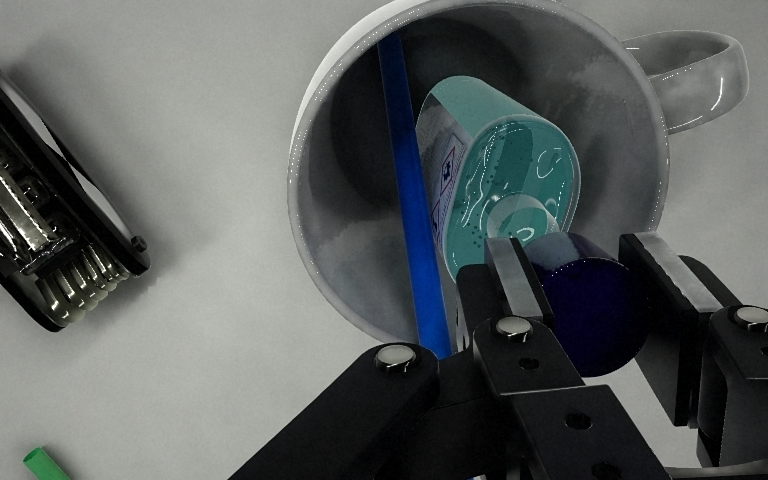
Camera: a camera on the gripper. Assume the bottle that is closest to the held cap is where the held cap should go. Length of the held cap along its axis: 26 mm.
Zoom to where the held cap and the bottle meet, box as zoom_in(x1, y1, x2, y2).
zoom_in(440, 130, 690, 380)
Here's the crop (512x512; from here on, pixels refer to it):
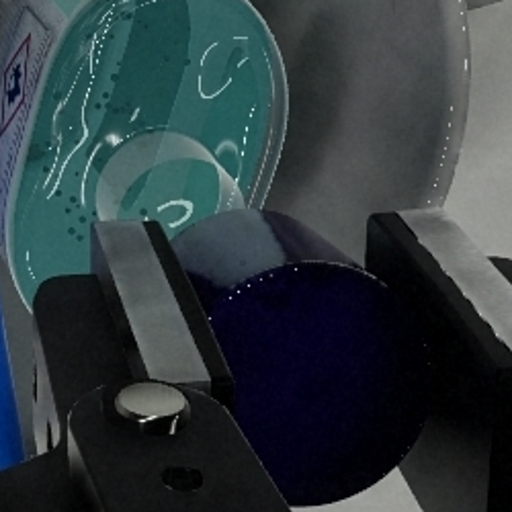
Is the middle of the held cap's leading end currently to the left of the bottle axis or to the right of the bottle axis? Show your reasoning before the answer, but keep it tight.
Leading end at (243, 312), bottle at (155, 194)
Gap along the axis ≈ 26.5 mm
Pushed straight on, it lands at (179, 229)
Its miss has a component of 26.1 px right
Scale that way ≈ 8.22 px/mm
Offset = 26.1 / 8.22 = 3.2 mm
Answer: right
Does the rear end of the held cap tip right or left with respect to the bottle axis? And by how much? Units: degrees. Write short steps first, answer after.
Leading end at (243, 312)
20 mm back along its center line: (289, 368)
If it were straight, that would be at (305, 392)
The difference has a component of 16.9 px left
At about 10.5 px/mm, that's 16.9 / 10.5 = 1.6 mm
Its rear end leans asin(1.6 / 20) = 5° that way, so its leading end points right
Answer: left, 5°
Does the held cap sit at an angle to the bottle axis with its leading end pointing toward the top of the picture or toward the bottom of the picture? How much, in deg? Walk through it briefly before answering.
Leading end at (243, 312)
20 mm back along its center line: (289, 368)
If it were straight, that would be at (305, 392)
The difference has a component of 24.4 px toward the top of the picture
At about 9.86 px/mm, that's 24.4 / 9.86 = 2.5 mm
Its rear end leans asin(2.5 / 20) = 7° that way, so its leading end points toward the bottom of the picture
Answer: down, 7°
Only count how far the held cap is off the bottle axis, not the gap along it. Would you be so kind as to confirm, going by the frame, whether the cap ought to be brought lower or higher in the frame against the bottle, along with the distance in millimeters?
Higher, 4.5 mm
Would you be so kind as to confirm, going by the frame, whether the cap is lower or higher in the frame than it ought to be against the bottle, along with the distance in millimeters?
Lower, 4.5 mm
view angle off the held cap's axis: 19°
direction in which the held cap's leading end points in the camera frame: [0.00, -0.21, 0.98]
